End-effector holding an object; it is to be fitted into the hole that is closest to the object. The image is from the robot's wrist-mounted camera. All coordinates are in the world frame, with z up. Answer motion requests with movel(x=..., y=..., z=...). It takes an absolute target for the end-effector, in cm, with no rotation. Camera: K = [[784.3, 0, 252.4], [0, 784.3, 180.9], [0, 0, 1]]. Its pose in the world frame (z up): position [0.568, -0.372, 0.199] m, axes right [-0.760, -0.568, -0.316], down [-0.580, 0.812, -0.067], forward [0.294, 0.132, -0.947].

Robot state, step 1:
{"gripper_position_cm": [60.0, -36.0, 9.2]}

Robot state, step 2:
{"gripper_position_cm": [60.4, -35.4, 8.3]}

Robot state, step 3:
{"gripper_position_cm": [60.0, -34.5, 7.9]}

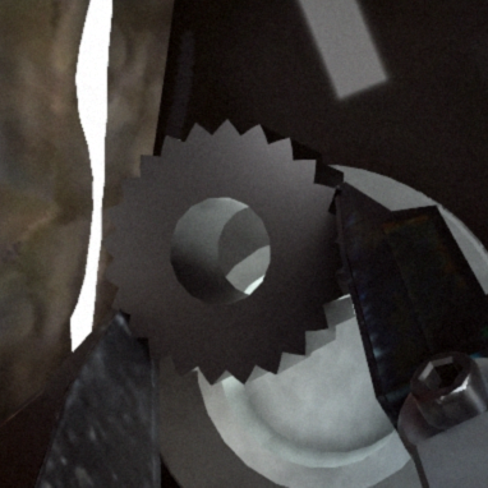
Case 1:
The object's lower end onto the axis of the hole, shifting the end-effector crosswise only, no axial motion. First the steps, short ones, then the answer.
Now at [60.0, -34.5, 7.9]
Move by [-1.5, 1.9, 0.0]
x: 60.0 - 1.5 = 58.5
y: -34.5 + 1.9 = -32.6
z: 7.9 + 0.0 = 7.9
Final answer: movel(x=58.5, y=-32.6, z=7.9)
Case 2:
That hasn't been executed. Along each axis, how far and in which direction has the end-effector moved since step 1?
[0.0, 1.5, -1.3]
